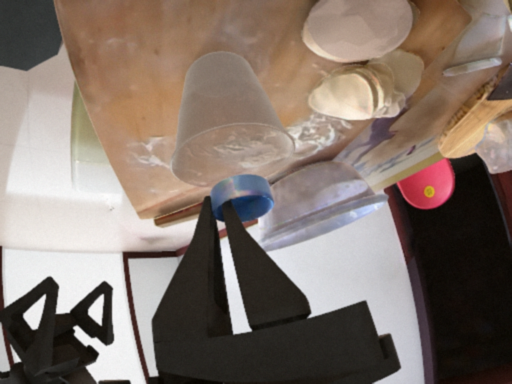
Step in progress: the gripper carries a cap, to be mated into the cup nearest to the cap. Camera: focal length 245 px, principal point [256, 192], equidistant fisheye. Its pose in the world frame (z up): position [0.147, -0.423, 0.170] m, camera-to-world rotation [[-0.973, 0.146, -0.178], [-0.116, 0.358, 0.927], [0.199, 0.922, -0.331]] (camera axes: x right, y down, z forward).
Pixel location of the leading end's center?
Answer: [239, 190]
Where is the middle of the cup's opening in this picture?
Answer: [233, 162]
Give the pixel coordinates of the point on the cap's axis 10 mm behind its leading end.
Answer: [242, 206]
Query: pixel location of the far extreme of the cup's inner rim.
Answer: [238, 184]
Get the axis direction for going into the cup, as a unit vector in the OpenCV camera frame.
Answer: [-0.20, -0.92, 0.33]
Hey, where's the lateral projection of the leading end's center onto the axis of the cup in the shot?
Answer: [239, 190]
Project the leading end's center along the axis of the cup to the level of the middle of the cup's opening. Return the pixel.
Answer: [234, 162]
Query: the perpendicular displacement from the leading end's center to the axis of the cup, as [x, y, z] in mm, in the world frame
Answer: [0.4, 0.2, 0.0]
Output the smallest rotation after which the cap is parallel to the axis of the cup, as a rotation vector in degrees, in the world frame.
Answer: [-9, -1, 0]
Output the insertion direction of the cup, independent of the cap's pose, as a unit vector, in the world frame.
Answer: [0.00, 0.00, -1.00]
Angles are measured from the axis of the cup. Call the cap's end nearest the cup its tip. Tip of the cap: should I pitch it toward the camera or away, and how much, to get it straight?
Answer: Toward, 9.0°
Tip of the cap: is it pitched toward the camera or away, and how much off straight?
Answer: Away, 9.0°
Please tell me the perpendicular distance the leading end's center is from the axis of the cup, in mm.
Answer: 0.4
